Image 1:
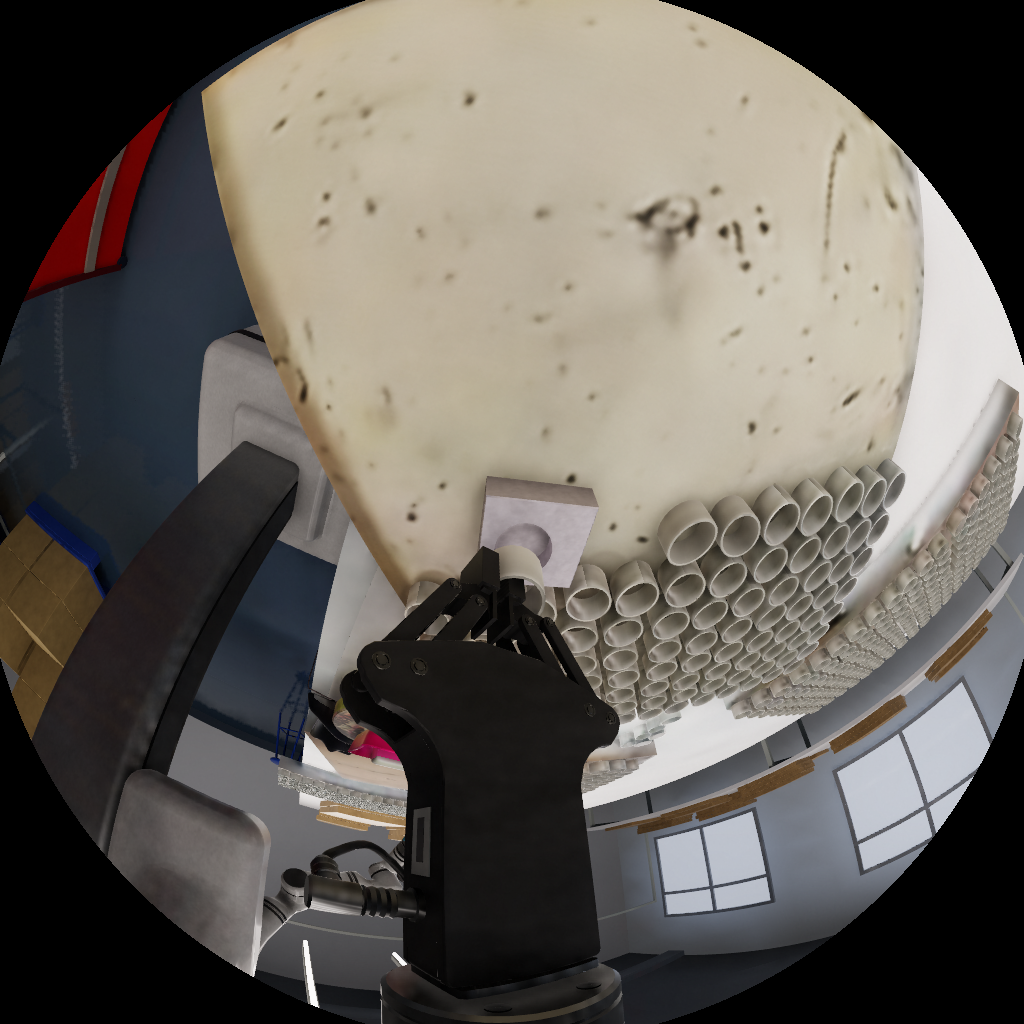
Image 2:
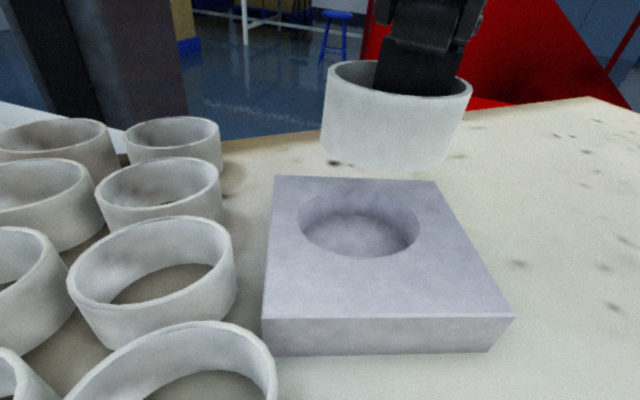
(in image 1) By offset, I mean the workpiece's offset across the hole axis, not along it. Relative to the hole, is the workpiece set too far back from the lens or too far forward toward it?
Too far forward toward the lens, 5.8 mm.

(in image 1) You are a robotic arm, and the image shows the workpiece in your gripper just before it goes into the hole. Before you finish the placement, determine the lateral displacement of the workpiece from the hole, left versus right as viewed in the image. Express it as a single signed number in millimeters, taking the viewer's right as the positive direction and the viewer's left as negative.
-6.4 mm

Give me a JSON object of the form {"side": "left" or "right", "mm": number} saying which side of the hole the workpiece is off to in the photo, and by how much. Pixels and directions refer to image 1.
{"side": "left", "mm": 6.4}
